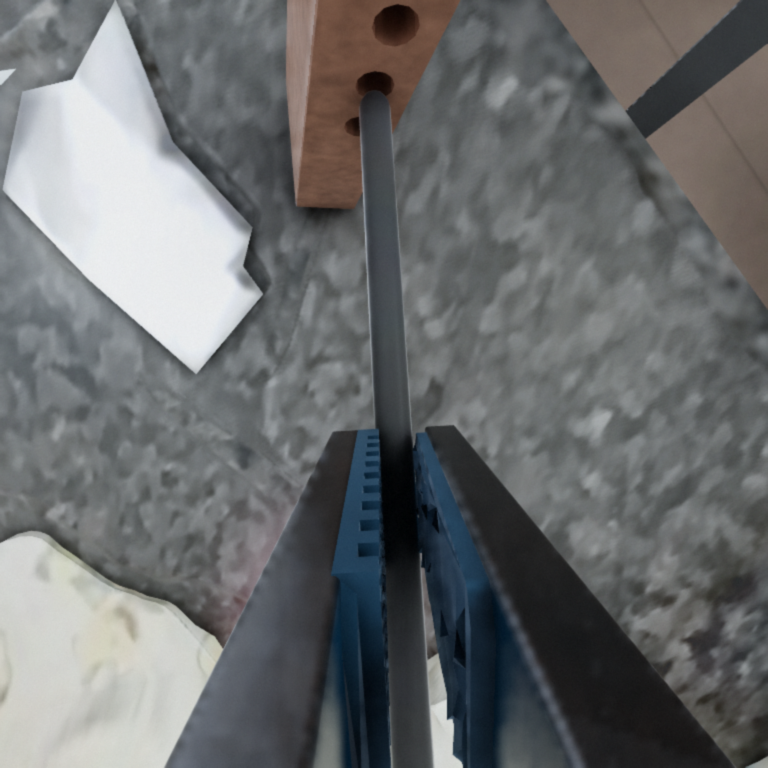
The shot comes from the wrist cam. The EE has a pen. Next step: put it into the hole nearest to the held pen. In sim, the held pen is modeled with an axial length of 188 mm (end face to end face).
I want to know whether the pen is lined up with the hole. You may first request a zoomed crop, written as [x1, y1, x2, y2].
[290, 30, 490, 230]
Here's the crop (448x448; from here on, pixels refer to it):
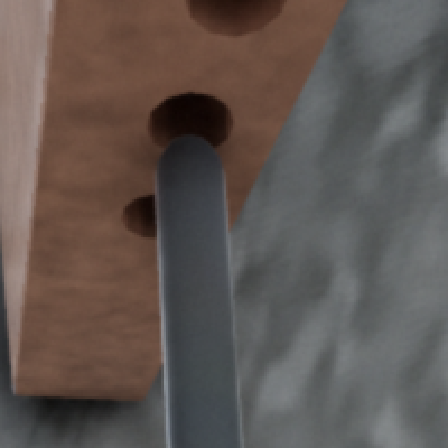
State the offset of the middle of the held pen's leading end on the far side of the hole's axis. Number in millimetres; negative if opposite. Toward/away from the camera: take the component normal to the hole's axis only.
+3
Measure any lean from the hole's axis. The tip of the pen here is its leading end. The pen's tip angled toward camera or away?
away
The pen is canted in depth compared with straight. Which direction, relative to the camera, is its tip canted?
Away from the camera
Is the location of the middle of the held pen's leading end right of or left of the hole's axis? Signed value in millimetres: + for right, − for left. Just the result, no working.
0
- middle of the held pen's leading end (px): (188, 161)
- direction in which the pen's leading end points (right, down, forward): [-0.05, -0.98, 0.18]
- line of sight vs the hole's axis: 56°
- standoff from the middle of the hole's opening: 2 mm
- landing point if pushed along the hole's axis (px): (187, 145)
